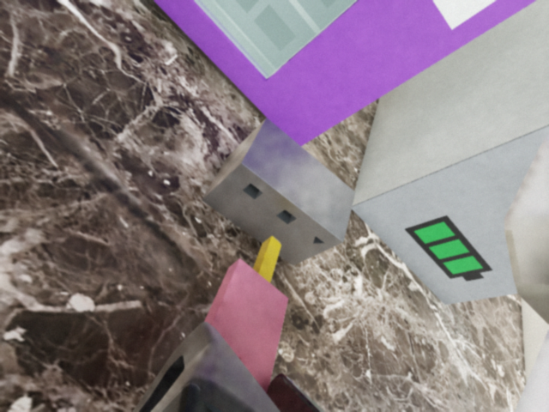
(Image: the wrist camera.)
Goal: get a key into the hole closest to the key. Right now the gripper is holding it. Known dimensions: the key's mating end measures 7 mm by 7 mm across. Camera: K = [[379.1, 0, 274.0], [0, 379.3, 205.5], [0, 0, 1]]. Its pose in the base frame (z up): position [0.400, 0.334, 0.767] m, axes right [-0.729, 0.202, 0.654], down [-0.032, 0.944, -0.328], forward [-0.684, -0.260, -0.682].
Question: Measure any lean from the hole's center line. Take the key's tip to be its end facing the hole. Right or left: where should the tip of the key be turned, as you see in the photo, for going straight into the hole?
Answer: right
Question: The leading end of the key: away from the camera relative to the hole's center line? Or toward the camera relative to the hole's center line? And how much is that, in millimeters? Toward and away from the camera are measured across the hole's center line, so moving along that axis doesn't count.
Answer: away, 5.3 mm
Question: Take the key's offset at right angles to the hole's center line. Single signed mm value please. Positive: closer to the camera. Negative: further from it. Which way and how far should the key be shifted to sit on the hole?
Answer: 5.3
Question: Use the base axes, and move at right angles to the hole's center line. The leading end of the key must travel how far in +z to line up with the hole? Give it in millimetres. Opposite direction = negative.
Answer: 5.5
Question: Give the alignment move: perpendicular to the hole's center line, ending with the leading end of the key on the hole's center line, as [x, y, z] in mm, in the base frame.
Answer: [0.8, -0.7, 5.5]
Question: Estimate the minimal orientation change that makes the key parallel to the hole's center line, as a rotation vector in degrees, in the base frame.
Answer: [-13, 11, 8]
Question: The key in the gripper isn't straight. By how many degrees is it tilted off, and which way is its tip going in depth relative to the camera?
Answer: 19°, tip away from the camera
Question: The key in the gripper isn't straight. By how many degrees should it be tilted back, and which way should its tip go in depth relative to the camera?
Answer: 19°, tip toward the camera
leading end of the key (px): (272, 240)
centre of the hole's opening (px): (286, 217)
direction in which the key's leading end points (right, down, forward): [0.19, -0.50, 0.85]
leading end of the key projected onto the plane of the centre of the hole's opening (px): (280, 221)
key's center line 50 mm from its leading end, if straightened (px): (235, 334)
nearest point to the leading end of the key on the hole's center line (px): (278, 236)
